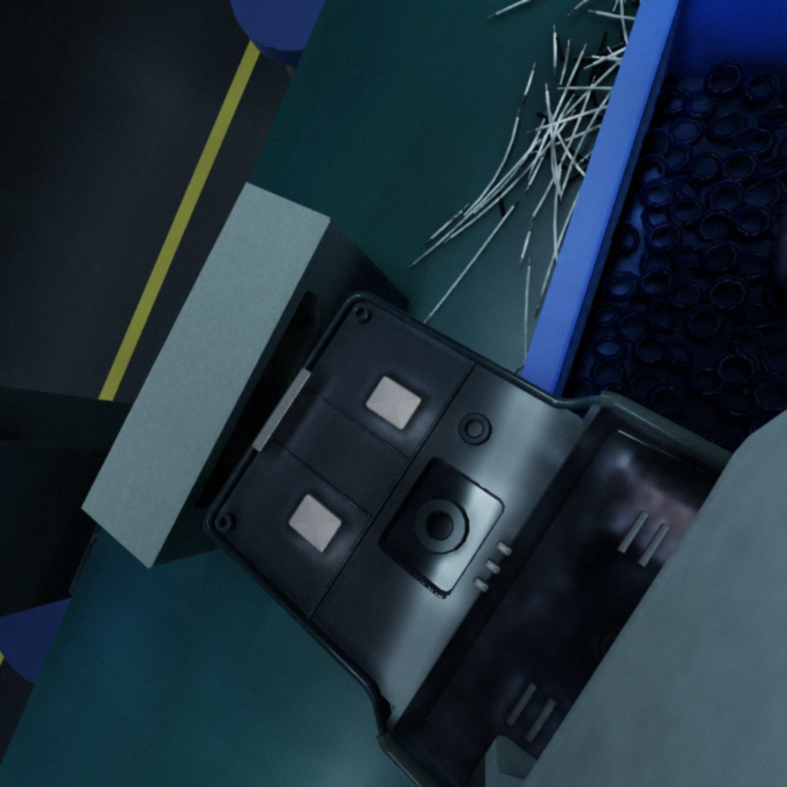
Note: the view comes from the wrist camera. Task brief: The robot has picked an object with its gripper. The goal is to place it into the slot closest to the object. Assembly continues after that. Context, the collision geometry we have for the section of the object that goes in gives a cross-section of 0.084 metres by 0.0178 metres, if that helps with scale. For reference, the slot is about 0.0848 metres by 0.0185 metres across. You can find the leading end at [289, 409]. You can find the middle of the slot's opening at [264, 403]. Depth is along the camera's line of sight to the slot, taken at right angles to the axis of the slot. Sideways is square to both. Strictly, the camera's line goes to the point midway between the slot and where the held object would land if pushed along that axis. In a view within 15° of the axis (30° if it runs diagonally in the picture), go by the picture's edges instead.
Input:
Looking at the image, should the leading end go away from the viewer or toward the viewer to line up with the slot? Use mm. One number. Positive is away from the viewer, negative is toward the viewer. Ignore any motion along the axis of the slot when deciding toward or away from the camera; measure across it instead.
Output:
19.6
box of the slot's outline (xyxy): [200, 290, 319, 508]
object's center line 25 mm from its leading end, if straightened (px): [354, 450]
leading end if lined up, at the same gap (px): [309, 431]
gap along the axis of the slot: 21.3 mm
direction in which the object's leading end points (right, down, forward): [-0.77, -0.50, 0.38]

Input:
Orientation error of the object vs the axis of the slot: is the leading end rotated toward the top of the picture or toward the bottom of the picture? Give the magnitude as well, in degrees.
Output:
up, 4°

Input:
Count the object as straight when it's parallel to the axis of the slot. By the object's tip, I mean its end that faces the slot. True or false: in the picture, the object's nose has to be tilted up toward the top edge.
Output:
False

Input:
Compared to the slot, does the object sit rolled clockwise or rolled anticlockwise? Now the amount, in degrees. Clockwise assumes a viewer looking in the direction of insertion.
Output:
clockwise, 4°

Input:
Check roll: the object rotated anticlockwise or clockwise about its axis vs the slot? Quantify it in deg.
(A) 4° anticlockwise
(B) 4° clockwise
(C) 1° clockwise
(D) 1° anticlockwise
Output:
B

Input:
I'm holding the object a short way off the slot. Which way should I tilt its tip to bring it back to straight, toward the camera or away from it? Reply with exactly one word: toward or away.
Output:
toward
